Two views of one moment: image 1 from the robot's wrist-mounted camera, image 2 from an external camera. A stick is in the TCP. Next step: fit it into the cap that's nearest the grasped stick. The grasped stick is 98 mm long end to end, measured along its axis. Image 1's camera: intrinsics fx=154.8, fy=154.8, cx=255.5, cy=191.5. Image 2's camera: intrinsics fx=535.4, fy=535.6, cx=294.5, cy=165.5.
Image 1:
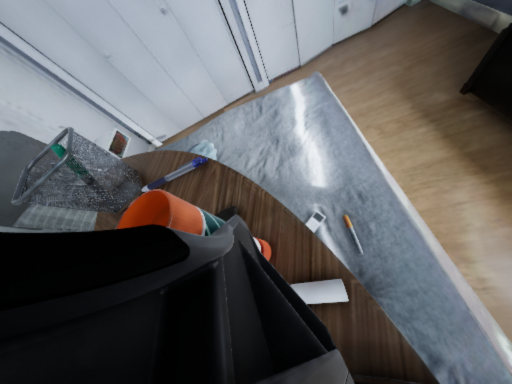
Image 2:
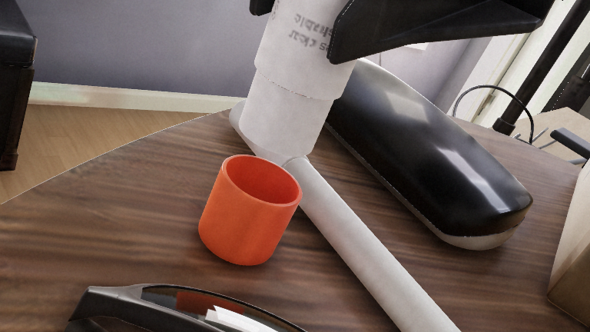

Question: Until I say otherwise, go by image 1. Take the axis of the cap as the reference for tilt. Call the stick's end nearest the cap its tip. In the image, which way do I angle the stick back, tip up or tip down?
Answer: Tip up

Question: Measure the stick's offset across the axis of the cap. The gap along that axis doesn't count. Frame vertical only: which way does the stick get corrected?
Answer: Toward the bottom

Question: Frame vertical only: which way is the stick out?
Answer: Toward the top

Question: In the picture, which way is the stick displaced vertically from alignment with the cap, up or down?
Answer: Up

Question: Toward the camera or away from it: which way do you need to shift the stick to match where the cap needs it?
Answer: Away

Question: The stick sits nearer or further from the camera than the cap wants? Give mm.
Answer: Nearer, 2.8 mm.

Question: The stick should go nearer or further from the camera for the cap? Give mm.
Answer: Further, 2.8 mm.
